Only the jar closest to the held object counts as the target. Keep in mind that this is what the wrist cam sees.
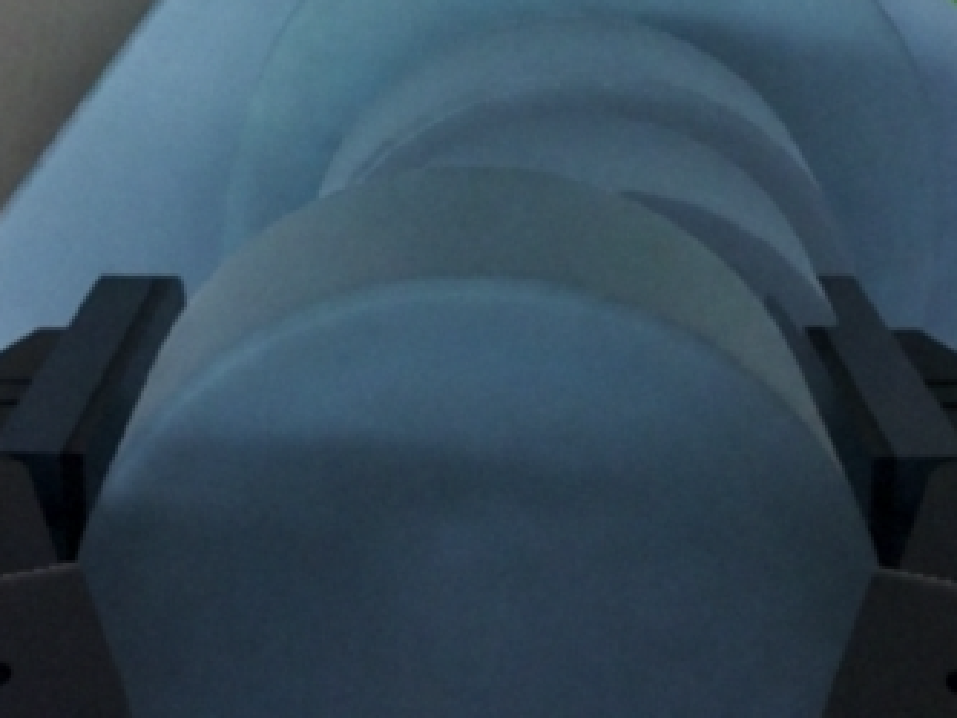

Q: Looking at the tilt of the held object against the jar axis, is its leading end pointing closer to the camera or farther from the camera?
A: farther
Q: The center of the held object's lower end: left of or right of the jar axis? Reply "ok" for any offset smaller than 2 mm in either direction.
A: left
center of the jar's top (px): (591, 443)
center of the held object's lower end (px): (474, 493)
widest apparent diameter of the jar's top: 547 px
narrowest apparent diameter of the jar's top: 484 px
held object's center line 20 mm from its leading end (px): (474, 640)
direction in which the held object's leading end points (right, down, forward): [0.04, -0.23, 0.97]
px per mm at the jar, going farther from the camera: 11.1
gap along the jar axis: 7.4 mm
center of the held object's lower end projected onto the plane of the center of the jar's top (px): (473, 445)
